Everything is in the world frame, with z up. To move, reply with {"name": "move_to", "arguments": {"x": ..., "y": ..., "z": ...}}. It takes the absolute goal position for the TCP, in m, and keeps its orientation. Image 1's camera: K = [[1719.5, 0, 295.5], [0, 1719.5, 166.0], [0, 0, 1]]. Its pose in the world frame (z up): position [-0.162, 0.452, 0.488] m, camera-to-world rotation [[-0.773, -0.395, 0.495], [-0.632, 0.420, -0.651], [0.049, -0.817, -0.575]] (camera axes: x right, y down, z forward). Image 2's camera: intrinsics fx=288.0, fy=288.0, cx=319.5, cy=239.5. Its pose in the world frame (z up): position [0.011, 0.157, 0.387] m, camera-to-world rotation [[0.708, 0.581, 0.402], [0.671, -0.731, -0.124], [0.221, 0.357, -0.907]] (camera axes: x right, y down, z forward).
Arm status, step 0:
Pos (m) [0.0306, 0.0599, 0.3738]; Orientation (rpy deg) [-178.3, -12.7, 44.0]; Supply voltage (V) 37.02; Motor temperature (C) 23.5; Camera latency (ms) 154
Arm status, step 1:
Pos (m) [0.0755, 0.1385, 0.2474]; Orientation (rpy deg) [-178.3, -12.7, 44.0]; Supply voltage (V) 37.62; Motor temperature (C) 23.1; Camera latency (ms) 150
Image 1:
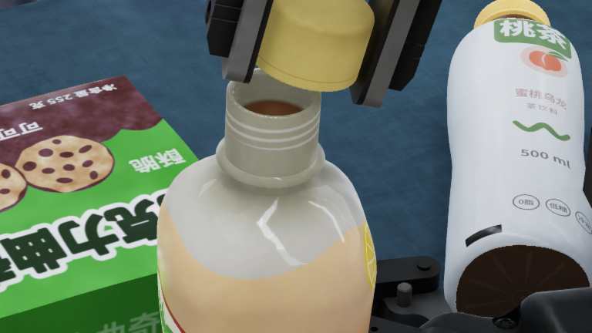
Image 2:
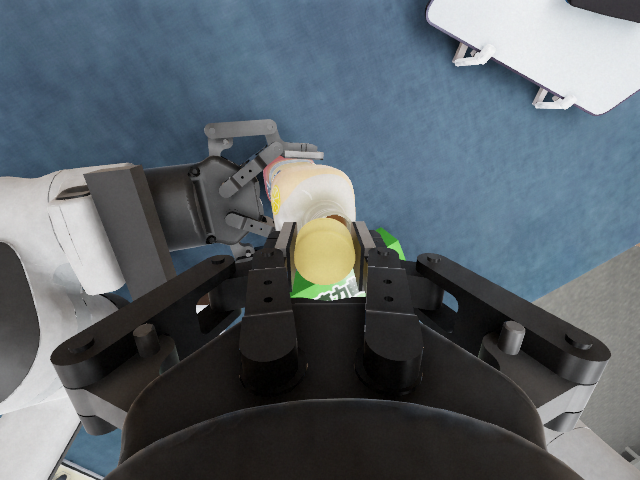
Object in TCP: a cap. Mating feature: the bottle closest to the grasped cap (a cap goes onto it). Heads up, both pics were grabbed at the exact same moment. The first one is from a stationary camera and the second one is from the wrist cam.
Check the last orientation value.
[-178.3, -12.7, 44.0]

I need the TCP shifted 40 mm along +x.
{"name": "move_to", "arguments": {"x": 0.1155, "y": 0.1385, "z": 0.2474}}
